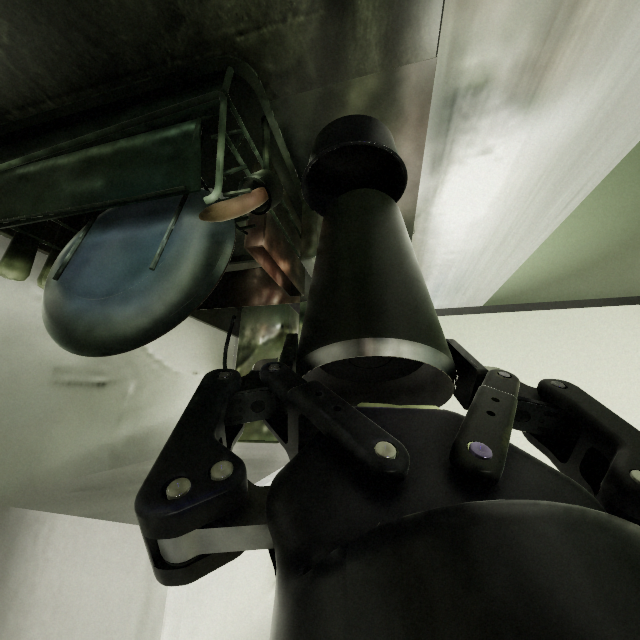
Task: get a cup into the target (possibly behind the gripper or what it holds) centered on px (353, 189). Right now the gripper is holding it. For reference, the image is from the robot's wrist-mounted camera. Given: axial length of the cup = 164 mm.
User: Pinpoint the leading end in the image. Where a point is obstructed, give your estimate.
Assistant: (361, 228)
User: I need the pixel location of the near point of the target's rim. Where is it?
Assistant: (350, 144)
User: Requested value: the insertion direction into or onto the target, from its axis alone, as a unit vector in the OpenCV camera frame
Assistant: [0.01, -0.96, 0.29]
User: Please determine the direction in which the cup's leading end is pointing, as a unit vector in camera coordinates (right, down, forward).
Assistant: [0.06, -0.77, 0.64]
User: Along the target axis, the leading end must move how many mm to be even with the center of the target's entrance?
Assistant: 18 mm
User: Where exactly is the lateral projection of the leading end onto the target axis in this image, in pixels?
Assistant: (353, 207)
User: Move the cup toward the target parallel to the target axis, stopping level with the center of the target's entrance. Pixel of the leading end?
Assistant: (360, 211)
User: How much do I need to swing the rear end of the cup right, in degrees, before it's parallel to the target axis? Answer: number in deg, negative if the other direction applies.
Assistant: -1
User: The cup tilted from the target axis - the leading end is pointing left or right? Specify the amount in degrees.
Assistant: 1° left
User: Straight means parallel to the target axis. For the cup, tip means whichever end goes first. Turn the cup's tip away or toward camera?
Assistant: toward
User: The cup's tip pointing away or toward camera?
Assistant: away
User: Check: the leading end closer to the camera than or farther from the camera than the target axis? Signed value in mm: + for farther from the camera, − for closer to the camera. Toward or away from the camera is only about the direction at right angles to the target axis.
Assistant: 28
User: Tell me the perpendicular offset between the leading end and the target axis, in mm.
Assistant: 28
